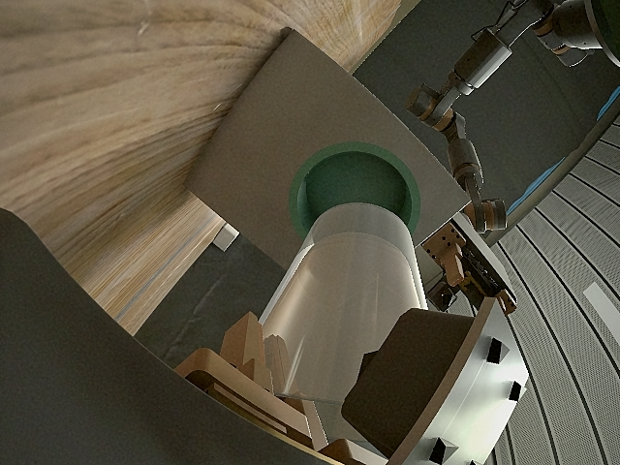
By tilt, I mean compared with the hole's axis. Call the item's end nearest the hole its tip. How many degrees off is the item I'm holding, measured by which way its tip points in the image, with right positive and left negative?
2.7°

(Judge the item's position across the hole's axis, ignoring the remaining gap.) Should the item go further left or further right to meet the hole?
left

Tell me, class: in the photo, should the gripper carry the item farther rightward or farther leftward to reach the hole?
It should carry it farther leftward.

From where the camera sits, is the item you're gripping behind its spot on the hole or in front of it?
Behind

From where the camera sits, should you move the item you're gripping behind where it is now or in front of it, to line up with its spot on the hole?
In front

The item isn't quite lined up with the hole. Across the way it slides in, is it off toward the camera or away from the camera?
away

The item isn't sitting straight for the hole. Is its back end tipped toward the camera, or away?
Away
